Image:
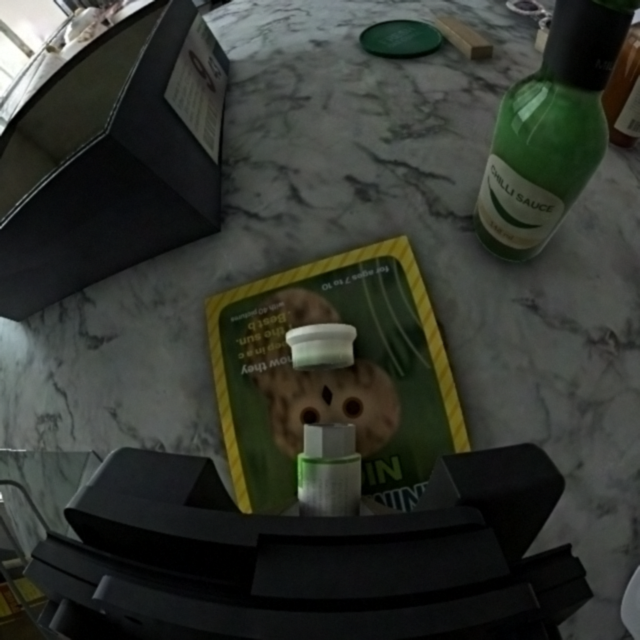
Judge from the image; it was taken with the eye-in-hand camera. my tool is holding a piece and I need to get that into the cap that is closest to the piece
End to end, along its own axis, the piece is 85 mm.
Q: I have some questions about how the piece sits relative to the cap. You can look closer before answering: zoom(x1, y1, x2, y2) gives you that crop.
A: zoom(200, 300, 450, 550)
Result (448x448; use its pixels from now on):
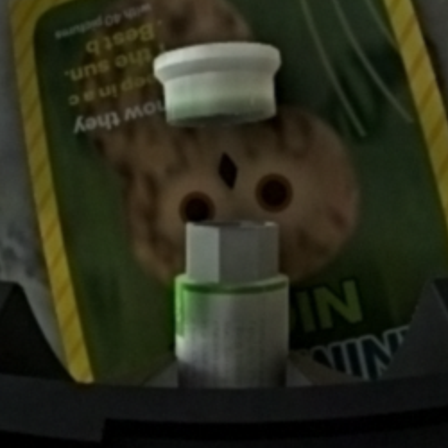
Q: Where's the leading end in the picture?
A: (231, 223)
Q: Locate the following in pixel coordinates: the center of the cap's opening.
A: (221, 119)
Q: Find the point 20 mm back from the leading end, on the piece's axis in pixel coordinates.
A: (231, 300)
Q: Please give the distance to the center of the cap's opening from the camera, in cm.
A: 15.8 cm
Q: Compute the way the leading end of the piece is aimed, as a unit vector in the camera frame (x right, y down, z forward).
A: [0.00, -0.97, 0.24]
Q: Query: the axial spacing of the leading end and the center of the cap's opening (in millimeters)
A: 27.3
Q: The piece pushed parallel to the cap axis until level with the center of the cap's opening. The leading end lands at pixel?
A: (223, 118)
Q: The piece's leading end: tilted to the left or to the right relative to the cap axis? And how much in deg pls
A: 4.3 degrees right
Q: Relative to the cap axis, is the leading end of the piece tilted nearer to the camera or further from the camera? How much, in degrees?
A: 0.1 degrees further
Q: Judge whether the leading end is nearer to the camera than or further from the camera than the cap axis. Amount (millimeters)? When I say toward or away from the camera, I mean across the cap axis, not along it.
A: Can't tell exactly from this view: somewhere between 11.0 mm nearer and 8.0 mm further. I'd look again from closer, or from another side.
